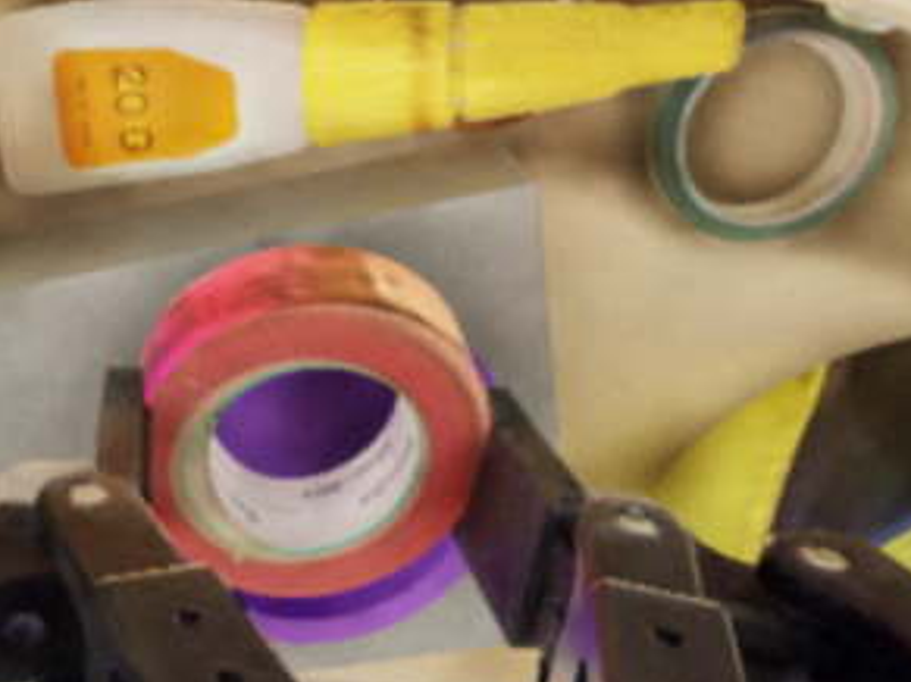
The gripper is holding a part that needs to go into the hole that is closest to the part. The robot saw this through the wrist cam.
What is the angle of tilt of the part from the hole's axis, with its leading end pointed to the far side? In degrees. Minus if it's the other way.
-9
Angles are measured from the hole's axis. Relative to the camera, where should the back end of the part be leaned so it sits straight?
Toward the camera
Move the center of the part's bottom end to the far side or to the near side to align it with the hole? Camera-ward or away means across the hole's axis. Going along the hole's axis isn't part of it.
far side
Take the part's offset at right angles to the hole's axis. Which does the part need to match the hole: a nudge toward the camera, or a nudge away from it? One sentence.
It needs a nudge away from the camera.
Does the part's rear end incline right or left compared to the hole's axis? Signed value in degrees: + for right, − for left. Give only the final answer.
2
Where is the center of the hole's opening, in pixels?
(310, 480)
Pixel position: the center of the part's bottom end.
(298, 396)
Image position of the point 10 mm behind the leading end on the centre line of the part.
(305, 434)
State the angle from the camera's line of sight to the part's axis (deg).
35
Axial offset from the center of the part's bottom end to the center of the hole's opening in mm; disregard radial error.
5.3 mm
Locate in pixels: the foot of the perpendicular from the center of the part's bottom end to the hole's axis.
(312, 496)
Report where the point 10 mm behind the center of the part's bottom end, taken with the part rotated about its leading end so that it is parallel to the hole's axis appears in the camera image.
(301, 425)
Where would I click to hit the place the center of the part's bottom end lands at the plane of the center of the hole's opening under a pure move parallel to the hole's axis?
(296, 382)
